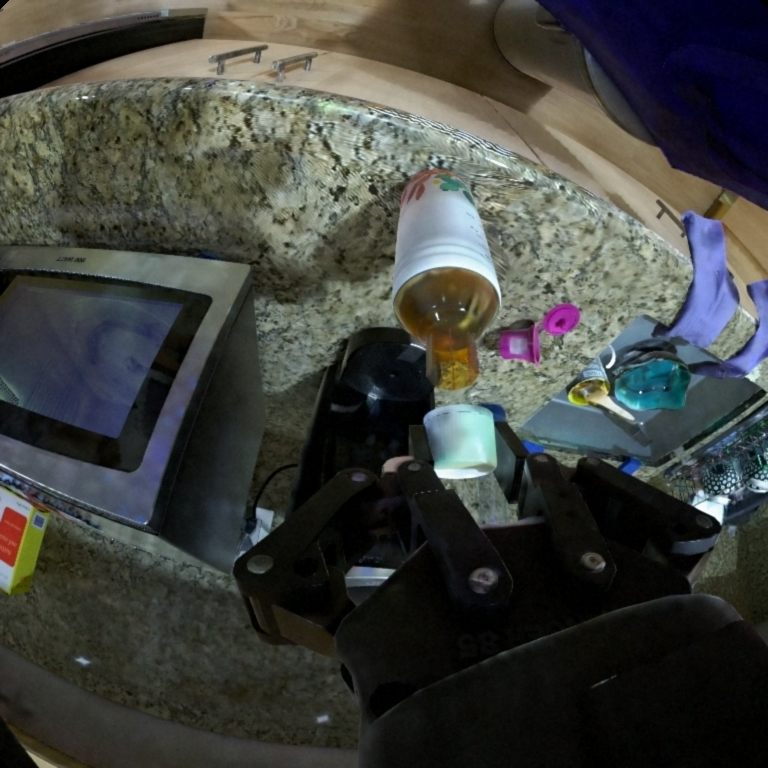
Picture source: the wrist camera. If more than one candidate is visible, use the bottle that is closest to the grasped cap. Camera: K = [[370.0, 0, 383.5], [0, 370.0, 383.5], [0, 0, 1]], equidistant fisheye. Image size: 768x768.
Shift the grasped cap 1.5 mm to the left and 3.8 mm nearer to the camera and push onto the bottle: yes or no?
No. That move goes the wrong way. Tilt the grasped cap's back end 7.8° nearer to the camera, pivoting on its leading end. Shift the grasped cap 1.5 mm to the left and 3.8 mm further from the camera. Then push it straight on.
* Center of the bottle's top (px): (452, 375)
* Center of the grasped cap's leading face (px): (458, 418)
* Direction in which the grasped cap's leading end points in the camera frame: [0.04, -0.88, 0.47]
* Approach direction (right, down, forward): [0.07, -0.81, 0.59]
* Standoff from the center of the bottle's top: 27.5 mm
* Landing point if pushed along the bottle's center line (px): (455, 370)
